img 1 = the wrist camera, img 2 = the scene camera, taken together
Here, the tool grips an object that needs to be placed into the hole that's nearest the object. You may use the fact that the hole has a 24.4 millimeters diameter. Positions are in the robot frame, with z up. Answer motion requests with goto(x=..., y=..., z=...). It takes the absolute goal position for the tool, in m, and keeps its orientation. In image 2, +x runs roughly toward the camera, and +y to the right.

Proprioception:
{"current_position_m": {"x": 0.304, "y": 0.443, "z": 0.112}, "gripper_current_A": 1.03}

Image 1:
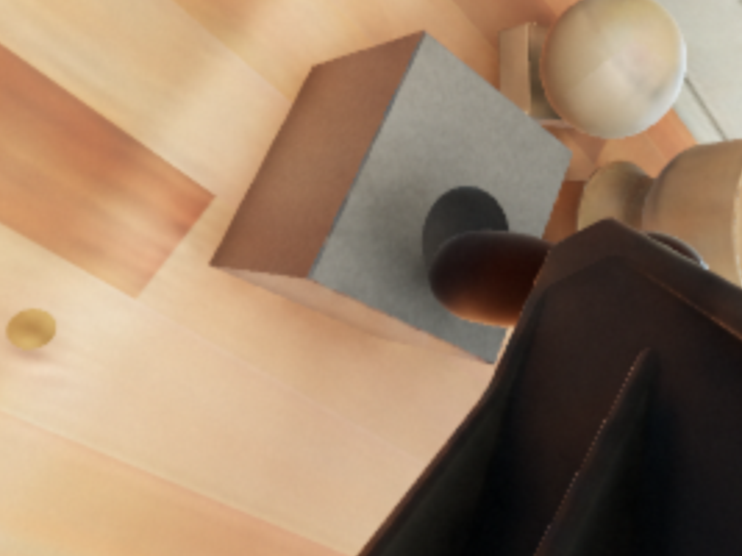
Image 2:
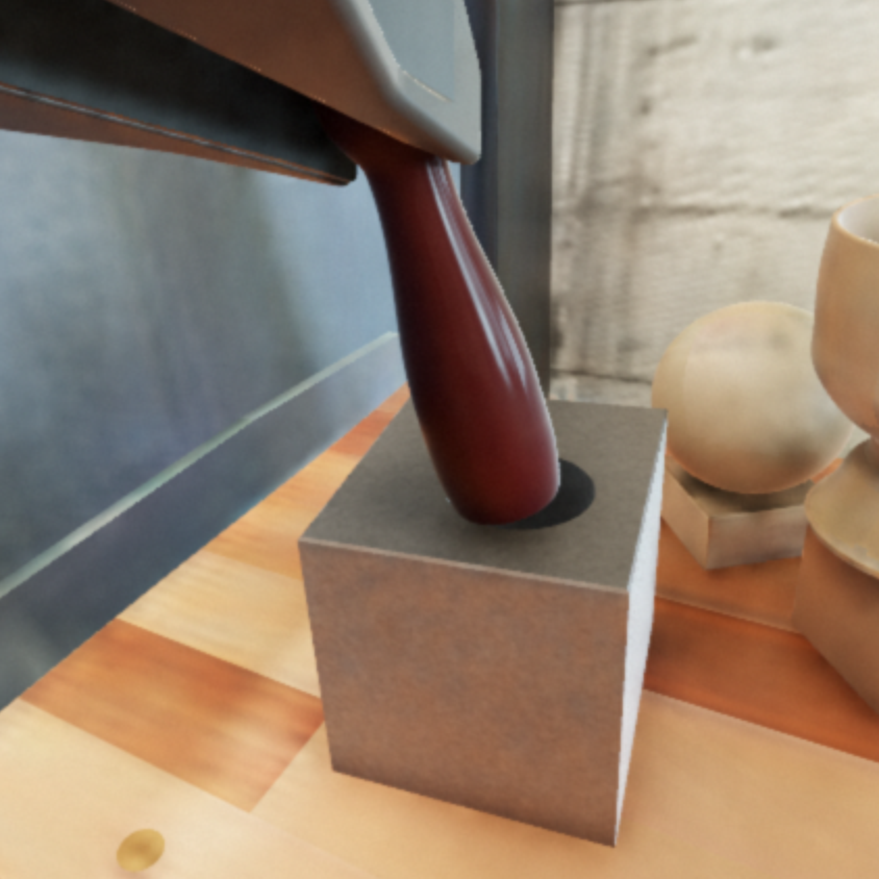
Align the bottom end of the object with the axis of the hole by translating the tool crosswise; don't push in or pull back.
goto(x=0.297, y=0.446, z=0.112)
